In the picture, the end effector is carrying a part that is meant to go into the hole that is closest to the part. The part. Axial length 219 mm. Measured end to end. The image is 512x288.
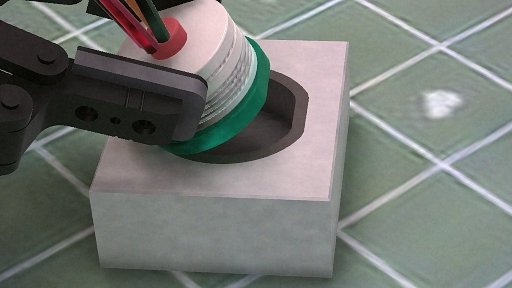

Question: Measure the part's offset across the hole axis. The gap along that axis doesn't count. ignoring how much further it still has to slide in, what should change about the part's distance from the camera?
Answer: make it farther

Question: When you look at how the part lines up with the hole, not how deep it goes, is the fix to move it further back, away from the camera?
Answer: Yes

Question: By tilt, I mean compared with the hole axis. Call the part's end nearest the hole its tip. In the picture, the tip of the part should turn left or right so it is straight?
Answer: left

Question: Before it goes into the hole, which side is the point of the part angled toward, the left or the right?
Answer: It's angled toward the right.

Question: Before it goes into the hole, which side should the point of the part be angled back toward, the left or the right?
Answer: It should be angled back toward the left.

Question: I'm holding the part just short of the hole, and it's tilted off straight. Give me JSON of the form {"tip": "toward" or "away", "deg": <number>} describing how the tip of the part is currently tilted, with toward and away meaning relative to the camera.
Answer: {"tip": "away", "deg": 7}

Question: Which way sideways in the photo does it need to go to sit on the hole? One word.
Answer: right
